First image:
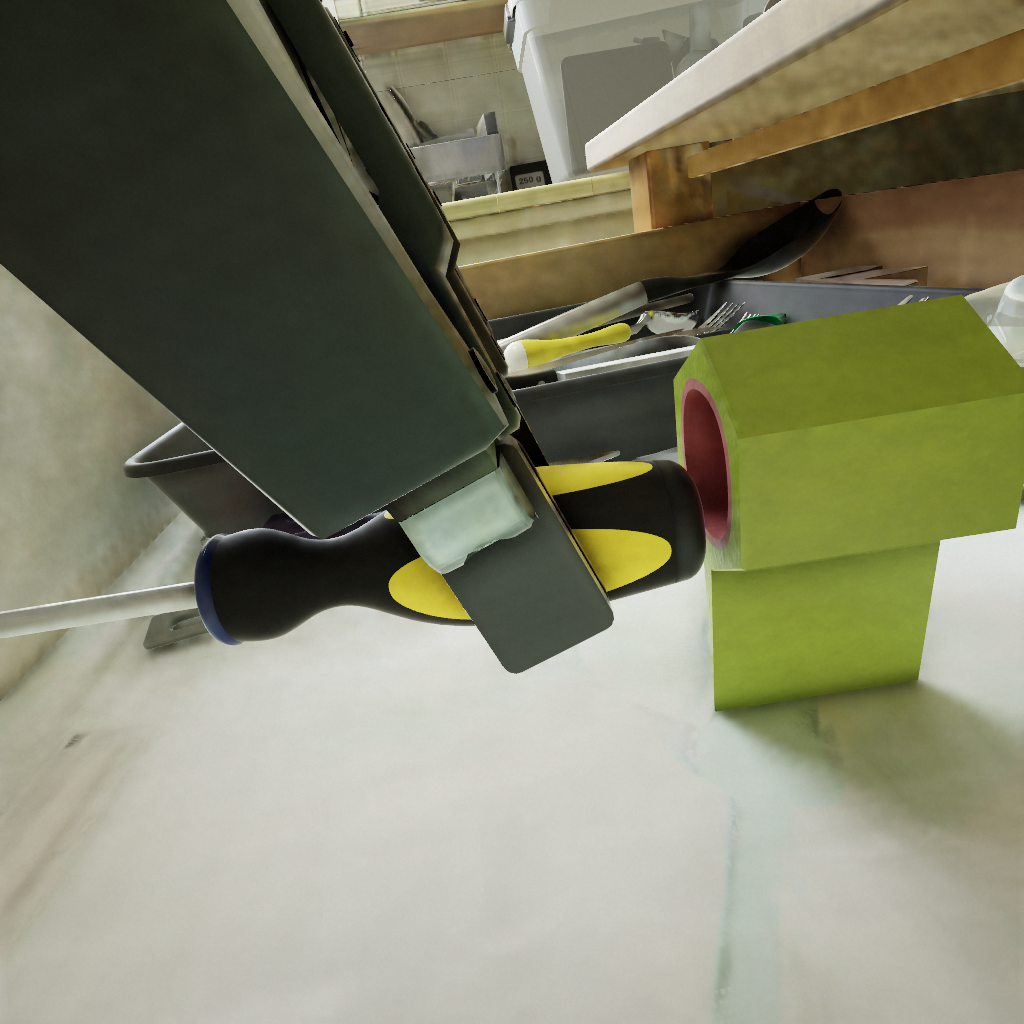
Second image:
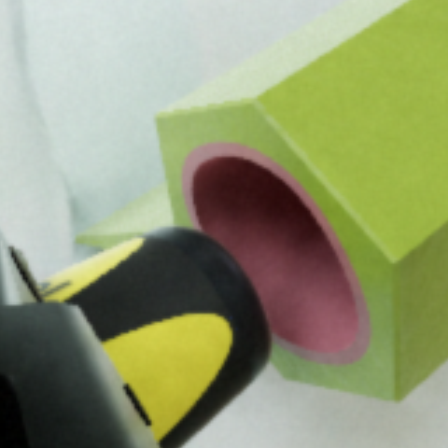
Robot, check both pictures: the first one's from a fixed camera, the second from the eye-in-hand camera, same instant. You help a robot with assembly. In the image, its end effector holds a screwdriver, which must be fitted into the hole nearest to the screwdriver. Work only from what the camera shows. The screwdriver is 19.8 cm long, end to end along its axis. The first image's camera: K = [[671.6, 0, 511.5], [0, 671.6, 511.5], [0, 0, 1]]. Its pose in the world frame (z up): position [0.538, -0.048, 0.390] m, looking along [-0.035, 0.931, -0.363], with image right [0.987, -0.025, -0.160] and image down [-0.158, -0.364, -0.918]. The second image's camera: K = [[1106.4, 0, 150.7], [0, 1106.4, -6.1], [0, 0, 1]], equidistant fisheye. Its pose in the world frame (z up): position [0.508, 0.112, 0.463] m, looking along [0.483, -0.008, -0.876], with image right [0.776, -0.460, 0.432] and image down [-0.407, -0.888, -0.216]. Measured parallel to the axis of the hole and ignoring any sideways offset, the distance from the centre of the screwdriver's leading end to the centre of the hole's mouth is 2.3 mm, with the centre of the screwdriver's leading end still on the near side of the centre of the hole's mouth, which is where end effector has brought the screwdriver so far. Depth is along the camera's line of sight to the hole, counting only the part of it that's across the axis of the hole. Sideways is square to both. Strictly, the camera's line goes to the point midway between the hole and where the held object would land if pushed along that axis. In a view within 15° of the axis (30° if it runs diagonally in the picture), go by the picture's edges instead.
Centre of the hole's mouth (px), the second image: (270, 257)
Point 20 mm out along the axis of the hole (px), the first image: (600, 480)
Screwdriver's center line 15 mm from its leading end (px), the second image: (139, 346)
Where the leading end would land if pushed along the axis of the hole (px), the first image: (710, 513)

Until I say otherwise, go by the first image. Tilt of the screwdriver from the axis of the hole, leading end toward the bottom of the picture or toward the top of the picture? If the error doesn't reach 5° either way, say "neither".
neither

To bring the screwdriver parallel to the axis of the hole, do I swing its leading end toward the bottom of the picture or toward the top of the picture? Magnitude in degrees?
0.0°

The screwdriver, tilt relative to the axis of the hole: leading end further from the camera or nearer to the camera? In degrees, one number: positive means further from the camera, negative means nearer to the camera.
-0.6
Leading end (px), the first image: (698, 515)
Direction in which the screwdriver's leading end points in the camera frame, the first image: [0.99, -0.16, -0.05]
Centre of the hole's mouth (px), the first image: (703, 464)
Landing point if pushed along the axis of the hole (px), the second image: (243, 276)
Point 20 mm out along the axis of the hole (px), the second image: (144, 344)
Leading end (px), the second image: (229, 285)

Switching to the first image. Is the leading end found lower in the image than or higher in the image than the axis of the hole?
Lower

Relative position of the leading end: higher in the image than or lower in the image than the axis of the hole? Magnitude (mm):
Lower, 9.7 mm
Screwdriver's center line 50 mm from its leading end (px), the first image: (445, 555)

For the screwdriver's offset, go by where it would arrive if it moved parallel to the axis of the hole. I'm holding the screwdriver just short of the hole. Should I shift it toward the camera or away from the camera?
I should shift it toward the camera.

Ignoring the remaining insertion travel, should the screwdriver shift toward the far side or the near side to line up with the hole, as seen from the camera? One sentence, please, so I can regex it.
It should shift toward the near side.

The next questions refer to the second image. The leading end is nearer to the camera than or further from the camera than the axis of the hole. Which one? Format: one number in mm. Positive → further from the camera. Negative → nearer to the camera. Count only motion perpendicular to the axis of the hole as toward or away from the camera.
9.7

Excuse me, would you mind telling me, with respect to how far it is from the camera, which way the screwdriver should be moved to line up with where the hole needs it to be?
Nearer the camera
